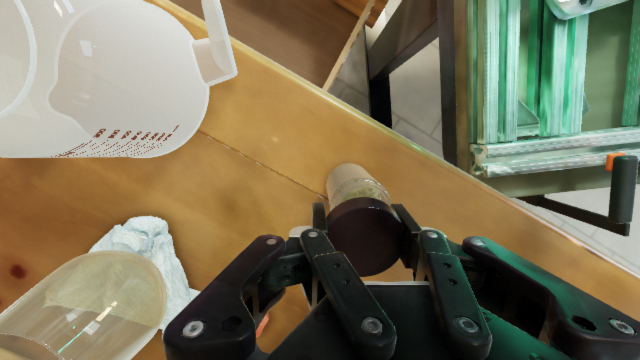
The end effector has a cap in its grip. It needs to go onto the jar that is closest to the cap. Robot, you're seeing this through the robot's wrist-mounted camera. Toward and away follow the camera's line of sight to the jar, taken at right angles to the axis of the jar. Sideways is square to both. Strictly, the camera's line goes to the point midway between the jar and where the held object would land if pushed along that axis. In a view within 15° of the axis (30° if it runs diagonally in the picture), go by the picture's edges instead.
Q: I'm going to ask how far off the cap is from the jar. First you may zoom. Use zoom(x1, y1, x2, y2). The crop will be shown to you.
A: zoom(260, 130, 420, 290)
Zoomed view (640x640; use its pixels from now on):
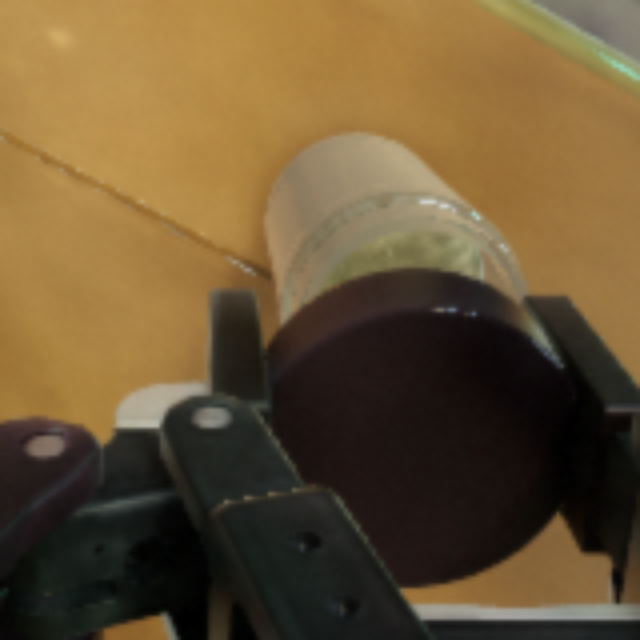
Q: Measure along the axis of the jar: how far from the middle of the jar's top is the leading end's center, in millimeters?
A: 20.0 mm
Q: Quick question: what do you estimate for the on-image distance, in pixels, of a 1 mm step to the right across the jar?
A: 6.3
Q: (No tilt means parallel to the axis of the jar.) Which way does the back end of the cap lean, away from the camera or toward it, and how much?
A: Away from the camera, 10 degrees.
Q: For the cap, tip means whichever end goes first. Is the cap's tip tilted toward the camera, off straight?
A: Yes.
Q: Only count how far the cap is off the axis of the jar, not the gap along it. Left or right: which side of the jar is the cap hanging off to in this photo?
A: left
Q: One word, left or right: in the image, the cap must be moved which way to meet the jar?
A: right
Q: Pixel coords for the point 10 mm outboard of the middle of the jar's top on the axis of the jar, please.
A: (427, 356)
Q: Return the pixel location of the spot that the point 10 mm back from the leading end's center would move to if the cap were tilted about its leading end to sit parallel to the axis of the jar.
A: (415, 436)
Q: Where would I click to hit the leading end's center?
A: (403, 407)
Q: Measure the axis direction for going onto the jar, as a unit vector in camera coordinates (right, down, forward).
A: [-0.02, -0.19, 0.98]
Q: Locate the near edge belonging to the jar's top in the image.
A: (364, 228)
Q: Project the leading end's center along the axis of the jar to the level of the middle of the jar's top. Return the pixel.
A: (382, 360)
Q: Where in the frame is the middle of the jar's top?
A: (416, 335)
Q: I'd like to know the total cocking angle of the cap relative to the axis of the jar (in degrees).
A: 11°
